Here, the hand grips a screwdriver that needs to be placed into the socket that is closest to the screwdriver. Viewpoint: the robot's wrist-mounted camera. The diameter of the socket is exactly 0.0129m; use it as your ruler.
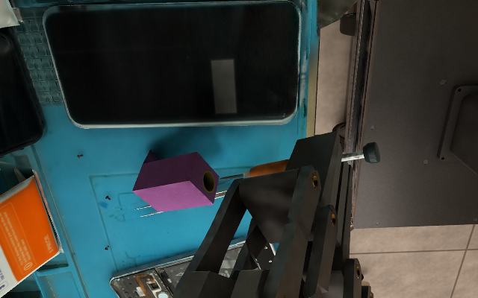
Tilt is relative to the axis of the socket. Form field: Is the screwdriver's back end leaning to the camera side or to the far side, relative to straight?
The back end leans 6° to the camera side.
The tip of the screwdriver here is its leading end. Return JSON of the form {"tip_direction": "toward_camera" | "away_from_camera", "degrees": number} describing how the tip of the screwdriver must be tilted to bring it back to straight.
{"tip_direction": "toward_camera", "degrees": 6}
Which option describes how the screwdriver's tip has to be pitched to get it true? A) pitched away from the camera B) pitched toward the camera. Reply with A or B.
B
